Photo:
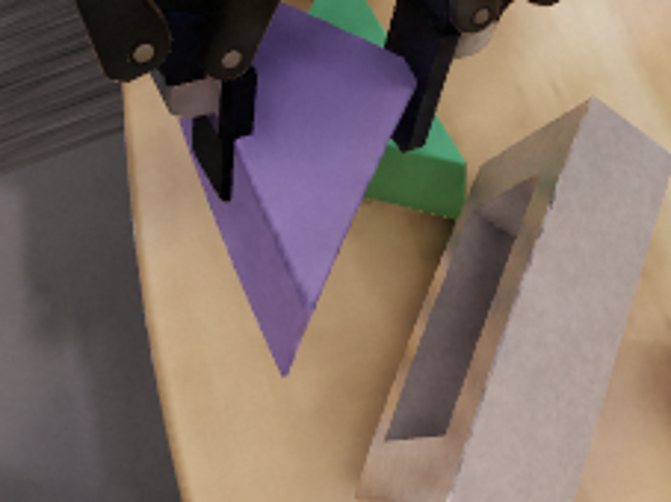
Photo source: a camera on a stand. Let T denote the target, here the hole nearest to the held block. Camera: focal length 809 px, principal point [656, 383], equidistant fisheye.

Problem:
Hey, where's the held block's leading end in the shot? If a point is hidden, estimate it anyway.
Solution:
[354, 217]
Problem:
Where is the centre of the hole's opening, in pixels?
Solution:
[459, 307]
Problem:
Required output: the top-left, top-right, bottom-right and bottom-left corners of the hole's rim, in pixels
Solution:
[471, 209], [541, 170], [445, 436], [383, 441]
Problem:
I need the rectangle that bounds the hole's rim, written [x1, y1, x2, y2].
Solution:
[383, 170, 541, 441]
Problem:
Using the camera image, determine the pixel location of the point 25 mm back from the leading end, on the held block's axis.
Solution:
[261, 176]
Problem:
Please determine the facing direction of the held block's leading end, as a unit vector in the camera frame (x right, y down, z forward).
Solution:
[0.83, 0.37, 0.41]
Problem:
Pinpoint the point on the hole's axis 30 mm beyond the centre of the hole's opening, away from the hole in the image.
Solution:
[363, 255]
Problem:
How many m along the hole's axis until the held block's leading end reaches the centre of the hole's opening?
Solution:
0.0390 m
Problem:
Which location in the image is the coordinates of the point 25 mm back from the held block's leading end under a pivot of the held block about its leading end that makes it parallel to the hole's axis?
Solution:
[265, 167]
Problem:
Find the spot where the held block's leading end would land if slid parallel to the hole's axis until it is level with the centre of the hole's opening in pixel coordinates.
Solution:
[483, 290]
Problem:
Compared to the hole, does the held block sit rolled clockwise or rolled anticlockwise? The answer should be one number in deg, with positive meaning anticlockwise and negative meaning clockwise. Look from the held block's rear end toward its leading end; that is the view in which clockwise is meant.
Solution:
11
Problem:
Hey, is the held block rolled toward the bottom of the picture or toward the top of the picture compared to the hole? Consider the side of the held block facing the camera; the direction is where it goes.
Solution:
Up
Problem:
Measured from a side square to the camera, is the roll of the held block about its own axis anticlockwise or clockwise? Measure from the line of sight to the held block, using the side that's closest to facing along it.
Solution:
Anticlockwise
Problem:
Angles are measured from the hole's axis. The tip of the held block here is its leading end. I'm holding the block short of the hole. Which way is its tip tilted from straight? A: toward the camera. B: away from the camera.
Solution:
A
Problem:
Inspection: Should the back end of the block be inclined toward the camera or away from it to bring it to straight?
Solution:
The back end should be inclined 11° toward the camera.
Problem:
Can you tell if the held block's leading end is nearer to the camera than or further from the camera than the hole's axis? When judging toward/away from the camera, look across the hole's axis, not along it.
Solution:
Nearer
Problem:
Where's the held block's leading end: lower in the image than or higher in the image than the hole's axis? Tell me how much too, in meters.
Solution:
0.0070 m higher
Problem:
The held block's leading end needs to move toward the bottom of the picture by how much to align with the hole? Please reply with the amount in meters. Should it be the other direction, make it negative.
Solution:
0.0070
